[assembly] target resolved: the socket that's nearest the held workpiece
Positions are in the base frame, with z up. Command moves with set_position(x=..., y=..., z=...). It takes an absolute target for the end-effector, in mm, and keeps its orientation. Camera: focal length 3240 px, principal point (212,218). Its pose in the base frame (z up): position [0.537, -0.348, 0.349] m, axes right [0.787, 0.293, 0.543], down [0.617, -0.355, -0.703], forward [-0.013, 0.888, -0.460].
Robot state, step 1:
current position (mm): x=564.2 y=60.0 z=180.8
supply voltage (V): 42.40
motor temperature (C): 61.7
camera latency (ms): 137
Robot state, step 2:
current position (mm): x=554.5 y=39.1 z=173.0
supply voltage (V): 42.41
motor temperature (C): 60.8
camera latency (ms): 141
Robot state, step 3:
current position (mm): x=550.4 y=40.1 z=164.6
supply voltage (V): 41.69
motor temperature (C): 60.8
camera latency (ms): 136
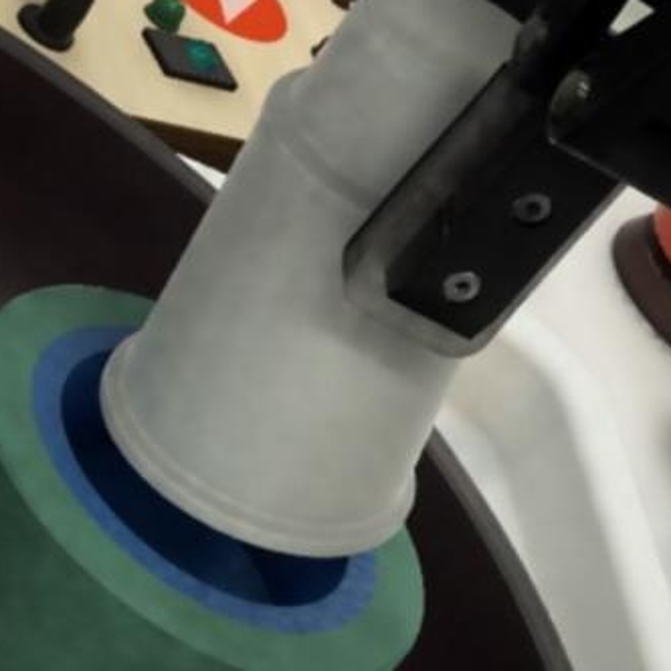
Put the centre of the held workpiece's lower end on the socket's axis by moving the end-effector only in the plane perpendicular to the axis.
set_position(x=547.9, y=38.5, z=164.6)
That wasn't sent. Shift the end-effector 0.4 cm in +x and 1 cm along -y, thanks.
set_position(x=554.4, y=30.1, z=164.6)
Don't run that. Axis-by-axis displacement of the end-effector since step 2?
x=-4.1 y=1.0 z=-8.4
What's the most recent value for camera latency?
136 ms
